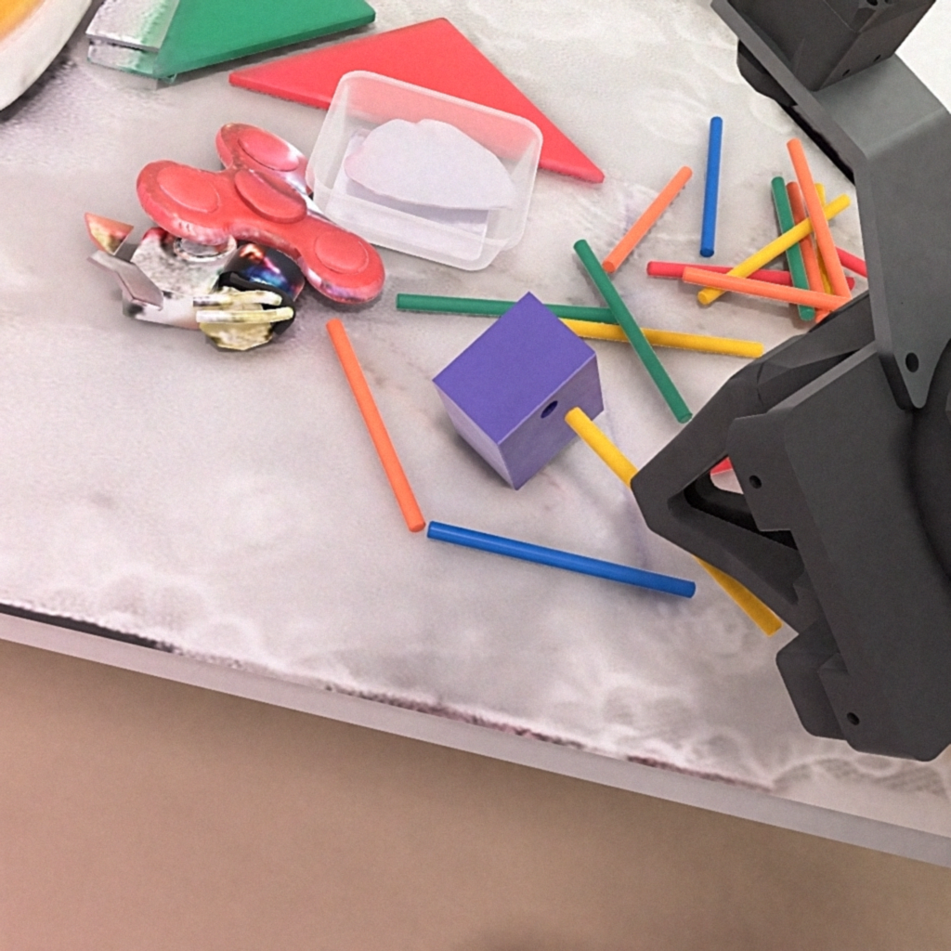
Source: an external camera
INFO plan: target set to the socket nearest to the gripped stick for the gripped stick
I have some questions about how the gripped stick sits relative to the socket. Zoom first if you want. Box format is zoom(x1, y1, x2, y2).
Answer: zoom(510, 340, 660, 490)
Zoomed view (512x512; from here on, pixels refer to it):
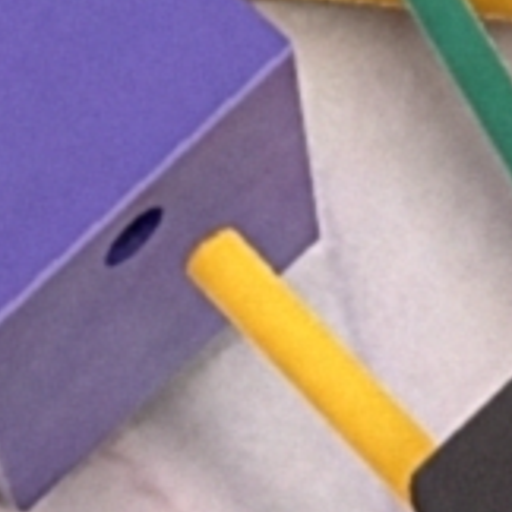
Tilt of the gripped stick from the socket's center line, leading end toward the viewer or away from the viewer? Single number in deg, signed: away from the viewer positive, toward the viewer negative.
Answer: -3
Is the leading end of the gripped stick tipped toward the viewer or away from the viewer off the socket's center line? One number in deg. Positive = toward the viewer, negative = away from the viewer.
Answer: +3
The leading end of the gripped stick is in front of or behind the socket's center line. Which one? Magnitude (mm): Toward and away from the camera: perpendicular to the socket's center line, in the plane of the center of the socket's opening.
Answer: 1 mm behind
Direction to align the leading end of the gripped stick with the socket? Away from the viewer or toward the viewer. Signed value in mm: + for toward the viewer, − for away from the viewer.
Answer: +1
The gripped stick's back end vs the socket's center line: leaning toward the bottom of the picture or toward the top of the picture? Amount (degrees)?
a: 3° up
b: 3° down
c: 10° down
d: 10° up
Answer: b
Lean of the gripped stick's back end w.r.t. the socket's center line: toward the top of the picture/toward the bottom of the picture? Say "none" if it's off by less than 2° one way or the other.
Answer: down
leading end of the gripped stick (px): (207, 248)
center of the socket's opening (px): (134, 236)
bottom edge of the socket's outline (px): (106, 266)
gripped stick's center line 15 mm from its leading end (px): (340, 389)
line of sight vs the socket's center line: 72°
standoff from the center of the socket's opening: 5 mm
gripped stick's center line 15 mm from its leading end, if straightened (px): (346, 380)
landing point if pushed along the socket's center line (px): (165, 209)
